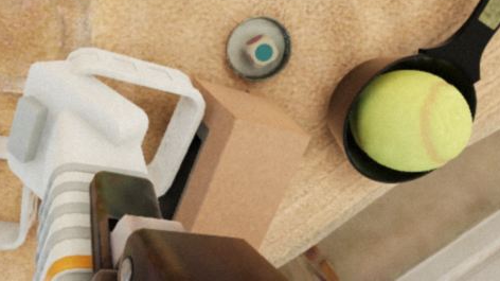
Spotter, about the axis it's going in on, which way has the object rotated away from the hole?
Clockwise

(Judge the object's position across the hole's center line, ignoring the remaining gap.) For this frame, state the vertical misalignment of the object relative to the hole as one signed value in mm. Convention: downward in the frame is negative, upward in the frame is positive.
+29.0 mm

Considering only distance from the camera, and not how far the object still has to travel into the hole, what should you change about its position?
Move it farther from the camera

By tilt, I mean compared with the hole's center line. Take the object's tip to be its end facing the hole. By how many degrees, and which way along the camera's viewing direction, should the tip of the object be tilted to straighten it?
4° toward the camera

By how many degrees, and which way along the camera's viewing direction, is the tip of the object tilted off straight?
4° away from the camera

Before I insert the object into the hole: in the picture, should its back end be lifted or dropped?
Lifted

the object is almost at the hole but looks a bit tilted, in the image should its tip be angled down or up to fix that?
its tip should be angled down.

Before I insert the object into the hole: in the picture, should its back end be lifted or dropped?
Lifted
